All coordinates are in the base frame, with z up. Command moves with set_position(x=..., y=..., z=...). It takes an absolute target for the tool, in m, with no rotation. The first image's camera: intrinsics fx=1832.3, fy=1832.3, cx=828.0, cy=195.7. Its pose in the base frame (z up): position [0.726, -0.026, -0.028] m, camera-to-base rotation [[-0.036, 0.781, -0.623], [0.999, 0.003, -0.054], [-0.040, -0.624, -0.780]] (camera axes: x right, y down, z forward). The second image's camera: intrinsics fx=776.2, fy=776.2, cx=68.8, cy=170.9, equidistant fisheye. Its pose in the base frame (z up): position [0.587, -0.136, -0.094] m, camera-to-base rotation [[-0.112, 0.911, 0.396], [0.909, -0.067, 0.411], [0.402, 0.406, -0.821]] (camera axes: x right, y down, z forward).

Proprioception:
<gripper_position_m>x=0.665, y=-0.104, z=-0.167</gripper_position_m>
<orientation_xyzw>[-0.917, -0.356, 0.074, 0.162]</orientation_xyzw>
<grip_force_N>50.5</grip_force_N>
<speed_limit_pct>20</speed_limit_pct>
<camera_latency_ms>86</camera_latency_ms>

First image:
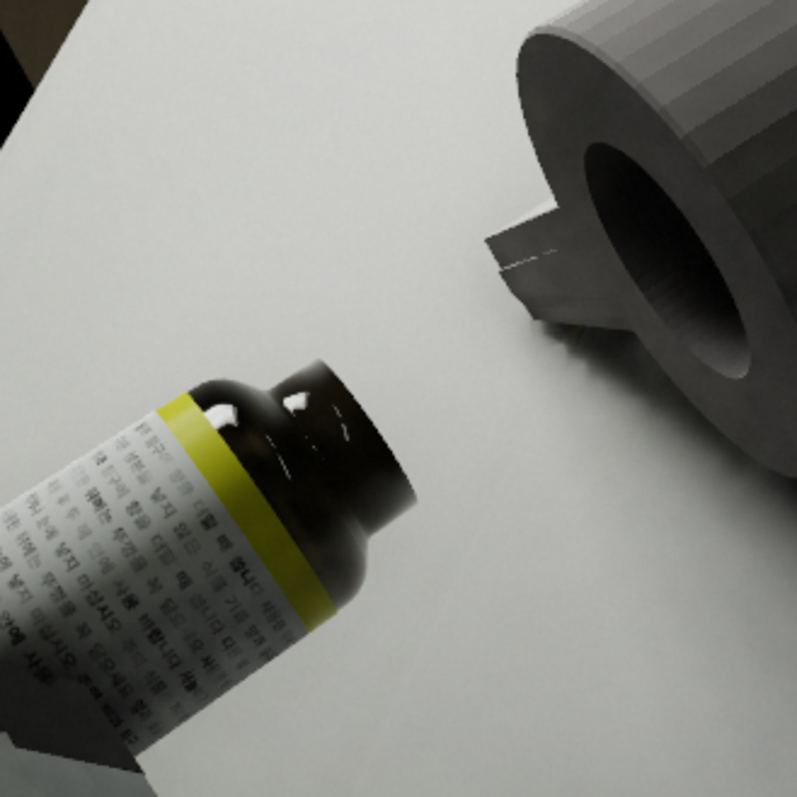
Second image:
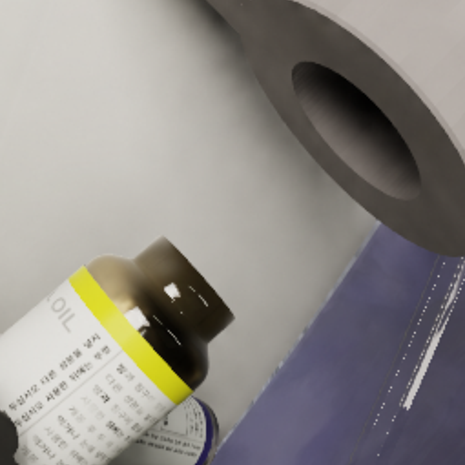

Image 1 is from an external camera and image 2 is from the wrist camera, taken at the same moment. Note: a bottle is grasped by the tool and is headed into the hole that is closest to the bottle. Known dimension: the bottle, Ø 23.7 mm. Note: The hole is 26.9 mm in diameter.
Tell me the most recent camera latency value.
86 ms

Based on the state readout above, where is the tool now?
x=0.665, y=-0.104, z=-0.167

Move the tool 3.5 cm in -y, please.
set_position(x=0.665, y=-0.139, z=-0.167)
